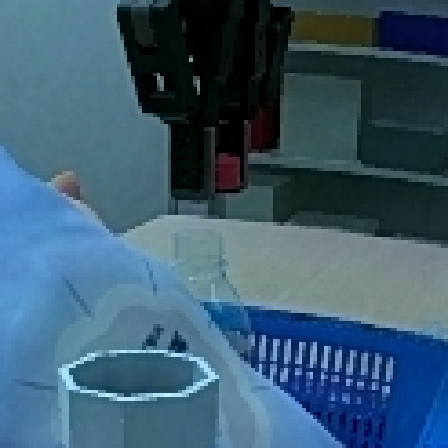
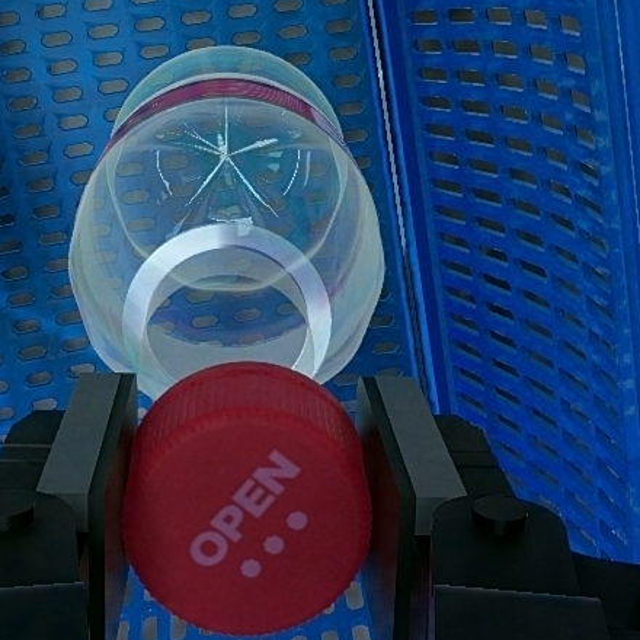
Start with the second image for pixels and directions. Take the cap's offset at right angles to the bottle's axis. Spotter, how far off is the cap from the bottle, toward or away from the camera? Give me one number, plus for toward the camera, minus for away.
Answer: -5.3 mm
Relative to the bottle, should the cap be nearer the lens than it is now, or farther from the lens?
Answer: Nearer
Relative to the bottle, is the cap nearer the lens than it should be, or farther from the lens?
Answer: Farther
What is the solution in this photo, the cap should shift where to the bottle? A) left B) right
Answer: A
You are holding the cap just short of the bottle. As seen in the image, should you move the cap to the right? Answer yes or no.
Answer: No
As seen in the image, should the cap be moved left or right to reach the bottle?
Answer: Left
